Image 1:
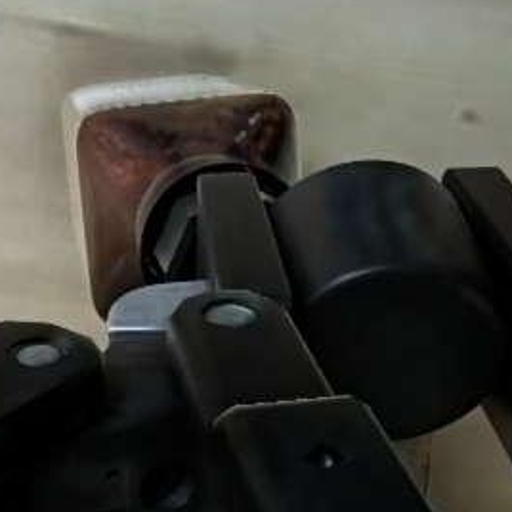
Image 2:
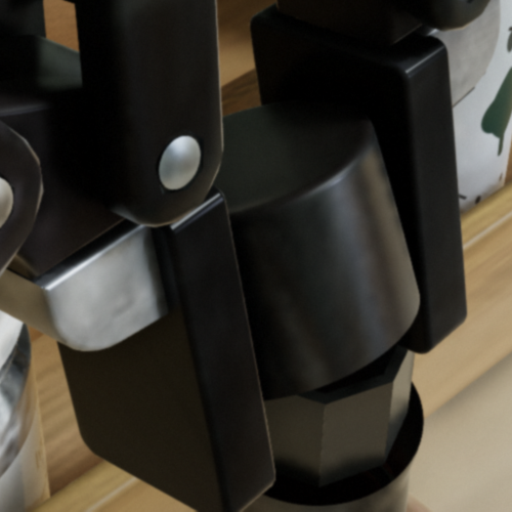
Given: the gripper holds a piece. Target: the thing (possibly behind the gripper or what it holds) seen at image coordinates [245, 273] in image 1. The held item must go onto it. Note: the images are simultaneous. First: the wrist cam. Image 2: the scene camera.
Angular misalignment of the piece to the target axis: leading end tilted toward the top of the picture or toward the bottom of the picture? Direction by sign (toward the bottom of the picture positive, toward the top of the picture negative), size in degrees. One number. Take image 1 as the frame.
-28
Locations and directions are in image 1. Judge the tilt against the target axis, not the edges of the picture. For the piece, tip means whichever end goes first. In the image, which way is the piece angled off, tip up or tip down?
Tip up
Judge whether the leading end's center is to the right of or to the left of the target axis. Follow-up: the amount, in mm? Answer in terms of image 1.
11 mm right
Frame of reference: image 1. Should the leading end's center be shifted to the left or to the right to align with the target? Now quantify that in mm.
11 mm left
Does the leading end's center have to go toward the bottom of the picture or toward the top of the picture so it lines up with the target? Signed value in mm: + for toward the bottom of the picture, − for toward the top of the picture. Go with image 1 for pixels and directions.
6
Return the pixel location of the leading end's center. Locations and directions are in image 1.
[357, 247]
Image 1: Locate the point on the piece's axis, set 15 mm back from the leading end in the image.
[383, 330]
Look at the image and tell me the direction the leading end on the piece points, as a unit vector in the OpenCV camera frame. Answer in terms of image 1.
[-0.03, -0.59, 0.81]
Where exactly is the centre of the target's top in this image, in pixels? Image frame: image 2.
[324, 328]
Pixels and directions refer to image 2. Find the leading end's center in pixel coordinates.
[299, 328]
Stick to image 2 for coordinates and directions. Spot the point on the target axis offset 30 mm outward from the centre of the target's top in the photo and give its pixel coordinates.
[337, 141]
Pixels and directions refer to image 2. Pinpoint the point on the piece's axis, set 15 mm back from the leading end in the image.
[255, 203]
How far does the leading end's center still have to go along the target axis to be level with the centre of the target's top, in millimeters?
15 mm
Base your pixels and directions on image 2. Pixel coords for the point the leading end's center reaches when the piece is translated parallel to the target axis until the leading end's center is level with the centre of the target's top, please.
[294, 414]
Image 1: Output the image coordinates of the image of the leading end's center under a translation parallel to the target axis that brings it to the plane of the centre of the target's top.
[329, 227]
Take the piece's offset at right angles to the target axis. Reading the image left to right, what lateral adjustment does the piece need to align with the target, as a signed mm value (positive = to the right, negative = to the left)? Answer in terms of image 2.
+3 mm
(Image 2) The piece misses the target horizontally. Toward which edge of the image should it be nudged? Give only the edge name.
right
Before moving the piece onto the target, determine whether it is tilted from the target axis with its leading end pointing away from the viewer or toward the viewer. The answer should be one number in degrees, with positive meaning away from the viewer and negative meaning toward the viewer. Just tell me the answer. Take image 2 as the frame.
-20
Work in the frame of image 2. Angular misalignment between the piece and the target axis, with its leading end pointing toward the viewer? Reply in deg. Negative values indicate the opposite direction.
20
